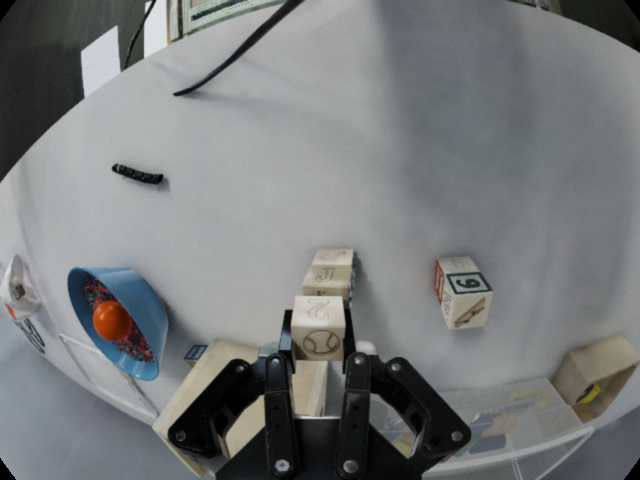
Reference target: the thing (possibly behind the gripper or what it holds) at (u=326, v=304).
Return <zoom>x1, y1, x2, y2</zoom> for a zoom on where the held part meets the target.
<zoom>280, 250, 380, 350</zoom>
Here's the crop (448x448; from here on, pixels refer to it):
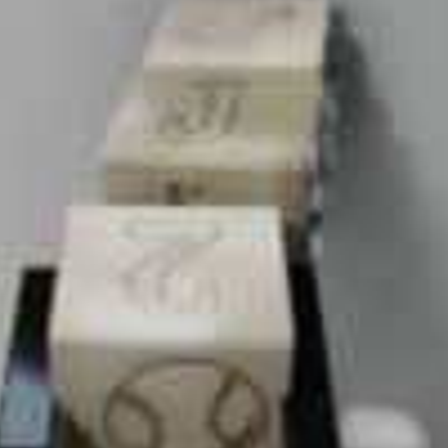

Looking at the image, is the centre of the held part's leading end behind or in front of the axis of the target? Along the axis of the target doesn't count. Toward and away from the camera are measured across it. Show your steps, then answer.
Leading end at (172, 284), target at (206, 245)
Gap along the axis ≈ 4.7 mm
Pushed straight on, it lands at (178, 266)
Its miss has a component of 26.9 px away from the viewer
Scale that way ≈ 5.25 px/mm
Offset = 26.9 / 5.25 = 5.1 mm
Final answer: Behind

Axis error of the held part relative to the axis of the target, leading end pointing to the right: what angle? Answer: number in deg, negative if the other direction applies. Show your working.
Leading end at (172, 284)
30 mm back along its center line: (170, 424)
If it were straight, that would be at (131, 421)
The difference has a component of 39.1 px to the right
At about 7.8 px/mm, that's 39.1 / 7.8 = 5.0 mm
Its rear end leans asin(5.0 / 30) = 10° that way, so its leading end points to the left
Final answer: -10

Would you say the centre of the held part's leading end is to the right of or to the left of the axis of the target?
Left
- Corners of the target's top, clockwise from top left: (94, 156), (309, 163), (311, 327), (114, 317)
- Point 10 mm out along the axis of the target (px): (195, 285)
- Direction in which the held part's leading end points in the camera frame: [0.00, -0.38, 0.93]
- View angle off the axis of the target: 37°
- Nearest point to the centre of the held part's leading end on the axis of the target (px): (201, 264)
